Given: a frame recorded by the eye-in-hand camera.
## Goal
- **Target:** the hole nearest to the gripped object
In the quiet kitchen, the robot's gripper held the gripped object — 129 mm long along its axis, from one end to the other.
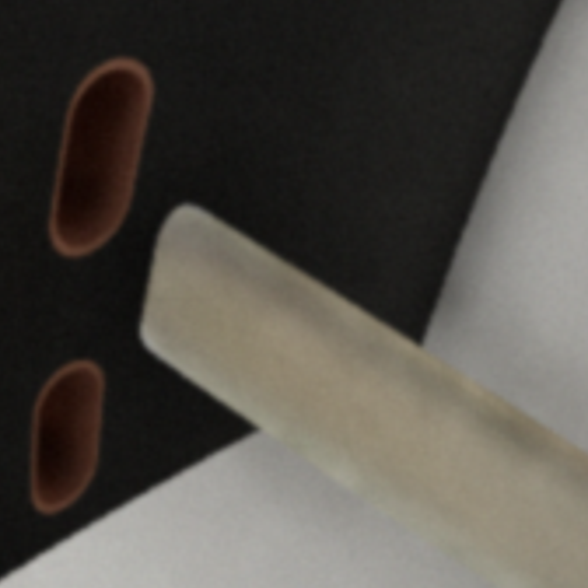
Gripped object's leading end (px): (163, 273)
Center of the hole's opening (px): (100, 159)
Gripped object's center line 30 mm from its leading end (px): (456, 470)
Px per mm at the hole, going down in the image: 12.9
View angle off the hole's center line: 44°
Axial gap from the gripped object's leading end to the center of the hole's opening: 8.2 mm
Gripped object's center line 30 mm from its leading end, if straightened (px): (449, 470)
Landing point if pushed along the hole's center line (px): (105, 232)

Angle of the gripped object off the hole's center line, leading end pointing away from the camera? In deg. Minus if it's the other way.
-3

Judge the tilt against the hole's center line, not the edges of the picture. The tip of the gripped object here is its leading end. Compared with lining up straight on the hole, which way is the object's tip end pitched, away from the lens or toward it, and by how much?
Toward the lens, 3°

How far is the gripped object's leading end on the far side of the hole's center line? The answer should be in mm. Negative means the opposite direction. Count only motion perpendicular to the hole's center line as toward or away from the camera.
5.6

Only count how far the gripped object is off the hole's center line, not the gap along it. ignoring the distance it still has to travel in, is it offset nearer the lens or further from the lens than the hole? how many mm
further from the lens, 5.6 mm
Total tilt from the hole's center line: 3°
